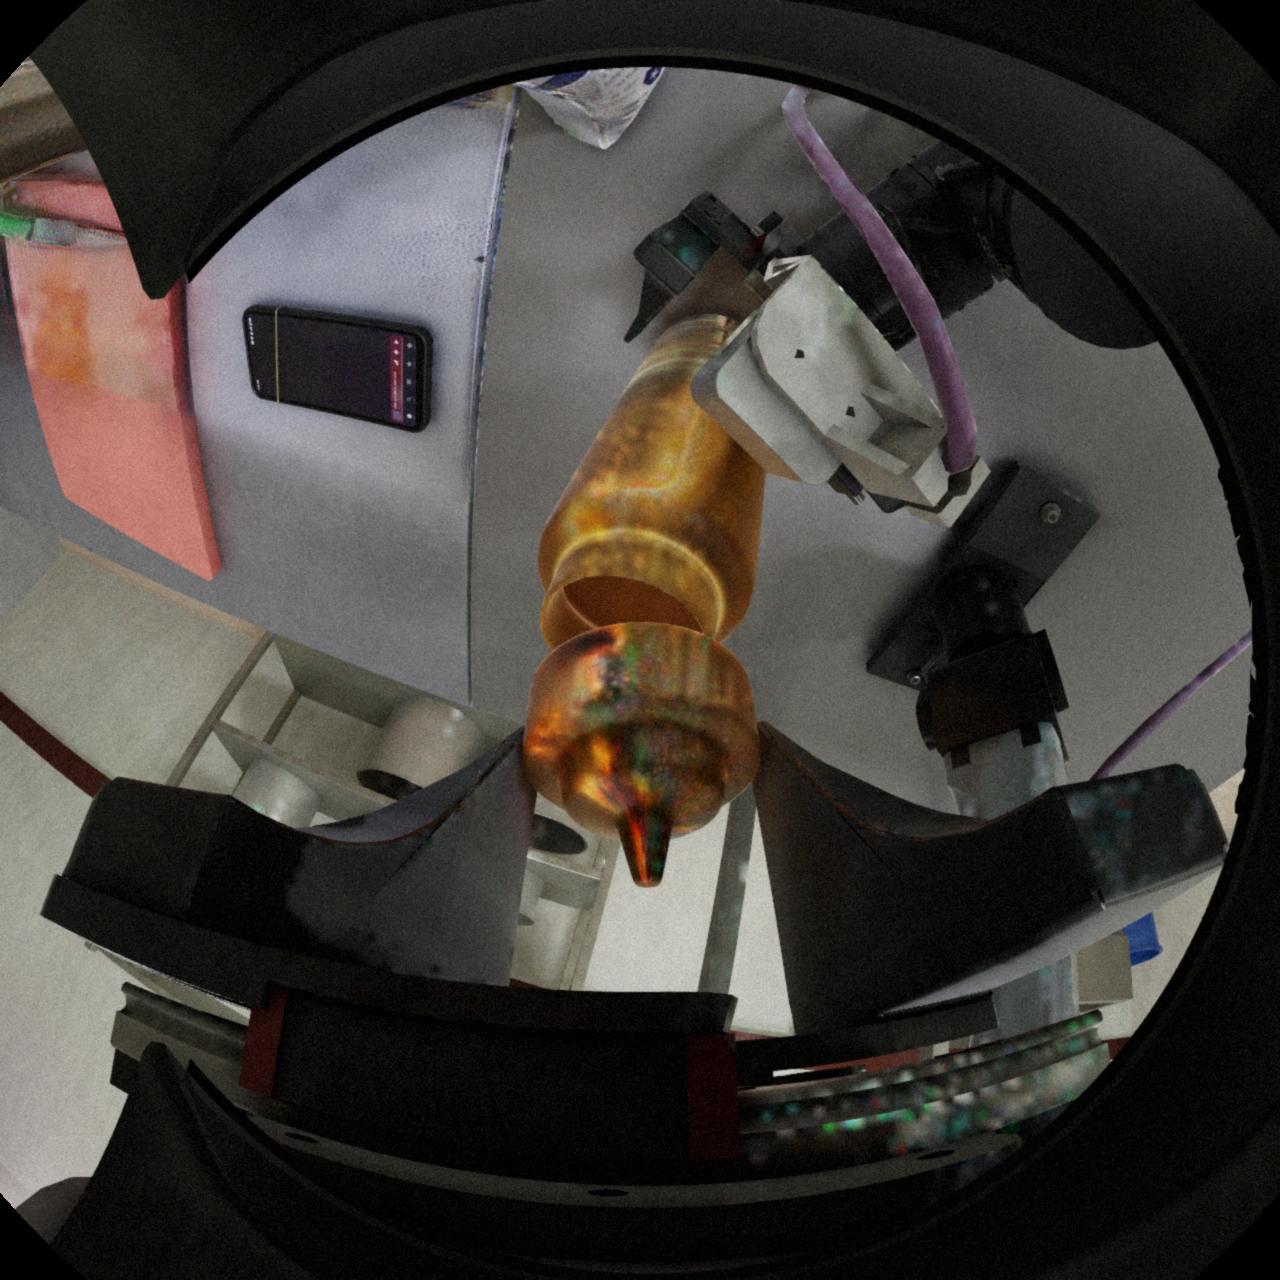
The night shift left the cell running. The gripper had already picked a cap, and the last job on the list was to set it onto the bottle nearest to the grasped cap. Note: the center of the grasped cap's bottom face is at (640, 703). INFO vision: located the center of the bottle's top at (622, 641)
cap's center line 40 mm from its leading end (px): (643, 843)
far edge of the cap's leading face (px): (622, 764)
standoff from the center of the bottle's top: 22 mm
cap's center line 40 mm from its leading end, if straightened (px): (601, 844)
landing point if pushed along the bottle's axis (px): (657, 641)

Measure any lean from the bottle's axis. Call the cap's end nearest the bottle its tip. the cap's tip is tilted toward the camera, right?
no

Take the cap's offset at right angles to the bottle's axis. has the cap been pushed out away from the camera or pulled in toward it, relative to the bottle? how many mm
pulled in toward the camera, 4 mm

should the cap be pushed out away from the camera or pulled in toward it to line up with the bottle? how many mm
pushed out away from the camera, 4 mm

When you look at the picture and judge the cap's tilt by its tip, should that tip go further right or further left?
The tip should go further right.

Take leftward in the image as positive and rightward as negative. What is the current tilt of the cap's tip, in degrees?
12.2°
